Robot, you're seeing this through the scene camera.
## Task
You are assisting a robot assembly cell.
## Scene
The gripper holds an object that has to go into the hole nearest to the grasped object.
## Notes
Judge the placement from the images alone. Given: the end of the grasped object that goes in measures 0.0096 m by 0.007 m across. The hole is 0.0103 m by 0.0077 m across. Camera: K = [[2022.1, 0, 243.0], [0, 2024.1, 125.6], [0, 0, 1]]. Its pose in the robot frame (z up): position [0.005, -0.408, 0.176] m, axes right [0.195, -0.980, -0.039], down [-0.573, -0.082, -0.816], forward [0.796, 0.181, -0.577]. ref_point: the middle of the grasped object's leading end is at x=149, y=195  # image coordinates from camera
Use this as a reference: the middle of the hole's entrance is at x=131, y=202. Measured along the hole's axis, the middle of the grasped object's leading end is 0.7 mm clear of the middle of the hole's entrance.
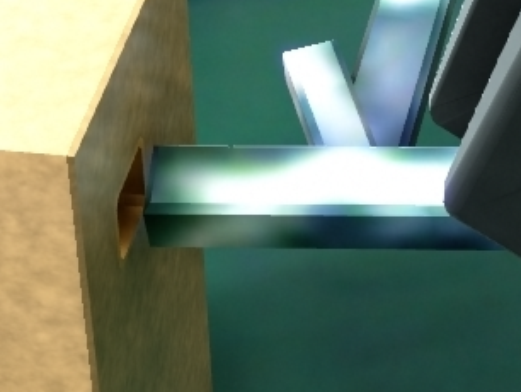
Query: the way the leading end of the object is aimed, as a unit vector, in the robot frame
[-0.03, 1.00, -0.03]
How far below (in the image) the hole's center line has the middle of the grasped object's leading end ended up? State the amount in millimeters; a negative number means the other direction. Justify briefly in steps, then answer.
Leading end at x=149, y=195, hole at x=131, y=202
Gap along the axis ≈ 0.7 mm
Pushed straight in, it lands at x=143, y=195
Its miss has a component of 8.5 px toward the top of the picture
Scale that way ≈ 9.85 px/mm
Offset = 8.5 / 9.85 = 0.9 mm
Answer: -0.9
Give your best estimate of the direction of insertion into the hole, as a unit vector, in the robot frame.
[0.00, 1.00, 0.00]
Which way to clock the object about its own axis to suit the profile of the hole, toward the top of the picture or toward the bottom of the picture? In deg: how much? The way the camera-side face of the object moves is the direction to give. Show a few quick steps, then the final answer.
Across its leading end, its midline runs from x=141, y=230 to x=157, y=161
Matched to the hole, that would run from x=140, y=222 to x=158, y=169
So it's rolled about 14° toward the bottom of the picture
Answer: 14° up
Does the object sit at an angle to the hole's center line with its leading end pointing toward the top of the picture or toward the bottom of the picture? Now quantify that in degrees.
2° down
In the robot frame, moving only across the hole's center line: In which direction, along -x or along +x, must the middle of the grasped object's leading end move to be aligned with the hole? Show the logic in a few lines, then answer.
Move toward the bottom of the picture ≈ 0.9 mm, along [-0.62, 0.00, -0.78]
Move to the far side ≈ -5.0 mm, along [0.78, 0.00, -0.62]
x: 0.9 × -0.62 + -5.0 × 0.78 = -4.5 mm
Answer: -x
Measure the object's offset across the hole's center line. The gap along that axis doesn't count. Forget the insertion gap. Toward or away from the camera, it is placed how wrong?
Too far away from the camera
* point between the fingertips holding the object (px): x=488, y=186
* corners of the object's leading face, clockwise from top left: x=152, y=139, x=161, y=183, x=146, y=251, x=136, y=208
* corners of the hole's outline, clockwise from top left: x=140, y=141, x=146, y=202, x=121, y=264, x=116, y=202
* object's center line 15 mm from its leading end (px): x=293, y=202
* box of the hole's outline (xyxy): [116, 141, 146, 264]
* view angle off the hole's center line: 77°
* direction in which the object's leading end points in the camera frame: [-0.98, -0.04, 0.17]
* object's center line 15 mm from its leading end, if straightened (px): x=293, y=208
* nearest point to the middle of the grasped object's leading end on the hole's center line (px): x=137, y=203
